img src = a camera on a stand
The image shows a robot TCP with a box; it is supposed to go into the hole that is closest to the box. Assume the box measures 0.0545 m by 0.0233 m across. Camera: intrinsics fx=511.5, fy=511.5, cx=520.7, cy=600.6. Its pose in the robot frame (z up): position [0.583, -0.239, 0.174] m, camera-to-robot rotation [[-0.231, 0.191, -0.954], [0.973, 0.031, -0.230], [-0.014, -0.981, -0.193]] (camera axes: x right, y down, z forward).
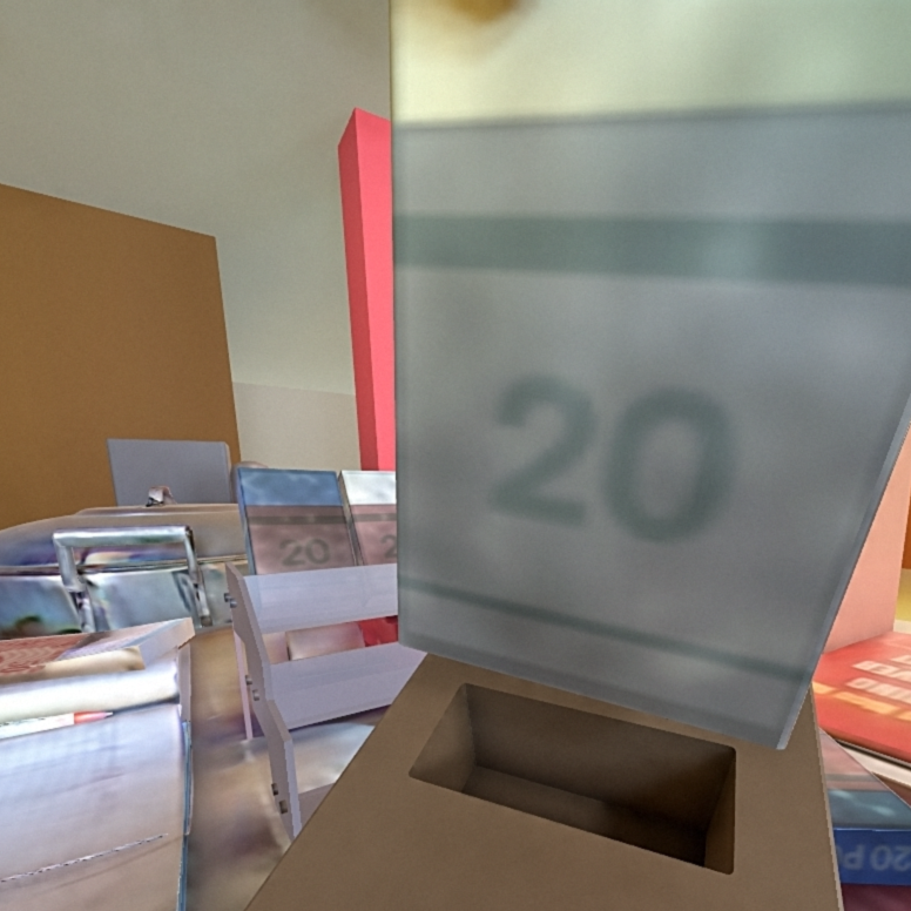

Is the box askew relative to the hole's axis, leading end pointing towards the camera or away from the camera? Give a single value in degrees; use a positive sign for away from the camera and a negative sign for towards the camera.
-13
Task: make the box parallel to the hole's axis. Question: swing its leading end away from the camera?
Yes
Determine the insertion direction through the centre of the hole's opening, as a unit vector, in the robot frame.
[-0.43, -0.08, -0.90]
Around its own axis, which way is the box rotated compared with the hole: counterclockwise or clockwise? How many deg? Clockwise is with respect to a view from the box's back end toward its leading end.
1 degree clockwise
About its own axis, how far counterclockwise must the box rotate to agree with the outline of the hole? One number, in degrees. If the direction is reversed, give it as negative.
1
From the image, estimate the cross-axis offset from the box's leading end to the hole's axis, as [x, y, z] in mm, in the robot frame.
[1.9, -1.4, -0.8]
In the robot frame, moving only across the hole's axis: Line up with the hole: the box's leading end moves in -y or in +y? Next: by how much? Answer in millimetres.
1.4 mm -y
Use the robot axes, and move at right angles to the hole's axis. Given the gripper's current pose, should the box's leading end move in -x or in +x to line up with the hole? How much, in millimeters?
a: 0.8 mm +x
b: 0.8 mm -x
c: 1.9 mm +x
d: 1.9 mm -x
c
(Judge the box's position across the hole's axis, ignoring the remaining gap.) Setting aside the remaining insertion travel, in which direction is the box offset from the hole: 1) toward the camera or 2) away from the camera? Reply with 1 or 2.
2
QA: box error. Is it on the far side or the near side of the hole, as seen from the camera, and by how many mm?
Far side, 2.0 mm
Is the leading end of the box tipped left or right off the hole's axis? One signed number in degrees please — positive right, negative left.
-5
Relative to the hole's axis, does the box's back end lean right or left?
Right
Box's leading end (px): [589, 654]
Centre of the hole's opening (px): [573, 761]
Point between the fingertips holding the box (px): [589, 39]
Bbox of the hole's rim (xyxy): [406, 682, 736, 876]
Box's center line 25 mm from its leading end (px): [615, 494]
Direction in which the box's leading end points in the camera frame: [-0.09, 0.90, 0.42]
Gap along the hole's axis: 24.9 mm
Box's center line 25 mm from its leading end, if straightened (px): [598, 508]
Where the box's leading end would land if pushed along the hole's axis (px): [582, 753]
